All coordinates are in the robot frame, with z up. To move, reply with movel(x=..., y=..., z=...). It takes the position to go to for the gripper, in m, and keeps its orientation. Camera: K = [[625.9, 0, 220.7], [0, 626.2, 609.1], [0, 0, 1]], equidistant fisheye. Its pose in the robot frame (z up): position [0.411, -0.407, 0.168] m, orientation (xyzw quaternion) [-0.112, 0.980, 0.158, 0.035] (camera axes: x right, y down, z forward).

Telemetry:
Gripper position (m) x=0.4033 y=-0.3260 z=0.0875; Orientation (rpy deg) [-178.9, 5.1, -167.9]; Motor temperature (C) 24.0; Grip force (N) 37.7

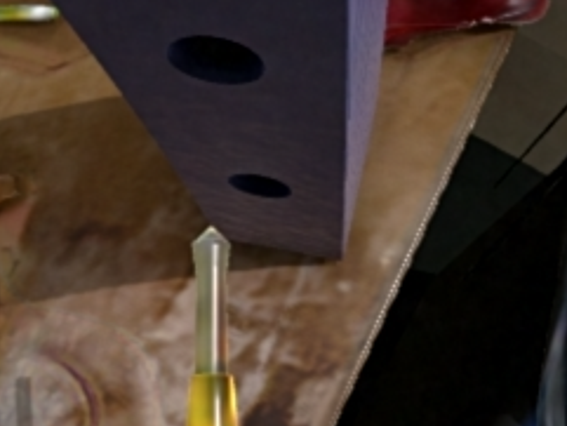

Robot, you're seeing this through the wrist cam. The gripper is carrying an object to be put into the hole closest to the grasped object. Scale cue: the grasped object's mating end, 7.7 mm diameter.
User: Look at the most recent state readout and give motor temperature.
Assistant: 24.0 C
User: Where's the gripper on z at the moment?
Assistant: 0.0875
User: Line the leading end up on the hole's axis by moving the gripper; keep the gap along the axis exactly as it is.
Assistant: movel(x=0.4076, y=-0.3260, z=0.0886)
